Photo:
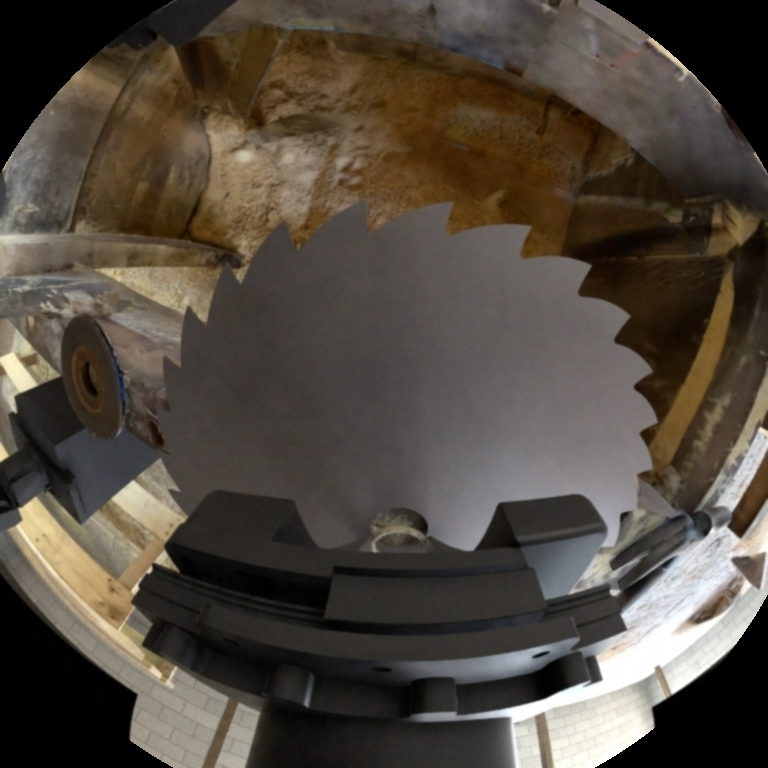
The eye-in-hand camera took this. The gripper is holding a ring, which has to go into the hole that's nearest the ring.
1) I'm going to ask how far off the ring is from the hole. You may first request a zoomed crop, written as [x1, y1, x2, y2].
[340, 470, 450, 580]
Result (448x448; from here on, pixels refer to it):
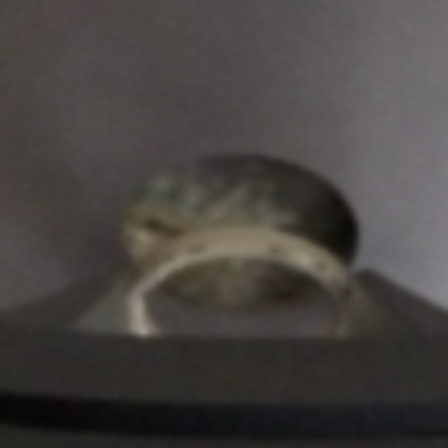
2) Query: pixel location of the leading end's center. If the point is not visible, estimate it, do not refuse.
(239, 301)
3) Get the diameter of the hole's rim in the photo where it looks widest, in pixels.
236 px
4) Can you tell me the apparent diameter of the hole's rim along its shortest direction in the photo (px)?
161 px
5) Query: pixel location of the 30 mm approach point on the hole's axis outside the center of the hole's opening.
(228, 421)
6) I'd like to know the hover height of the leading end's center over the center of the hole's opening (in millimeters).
2.5 mm
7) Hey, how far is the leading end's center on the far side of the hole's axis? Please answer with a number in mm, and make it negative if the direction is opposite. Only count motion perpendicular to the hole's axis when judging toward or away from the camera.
9.3
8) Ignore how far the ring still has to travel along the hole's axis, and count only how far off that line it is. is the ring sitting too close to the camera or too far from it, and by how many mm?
too far from the camera, 9.3 mm
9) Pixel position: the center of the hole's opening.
(240, 240)
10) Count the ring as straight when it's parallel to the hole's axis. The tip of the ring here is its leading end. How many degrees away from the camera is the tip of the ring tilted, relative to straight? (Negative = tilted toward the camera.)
-3°
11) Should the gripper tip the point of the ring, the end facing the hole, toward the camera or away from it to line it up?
Away from it
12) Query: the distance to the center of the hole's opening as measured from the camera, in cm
16.4 cm
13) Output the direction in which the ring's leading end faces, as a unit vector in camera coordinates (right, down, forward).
[0.06, -0.35, 0.94]
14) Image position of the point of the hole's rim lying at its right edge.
(360, 244)
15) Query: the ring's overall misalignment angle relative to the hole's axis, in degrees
3°
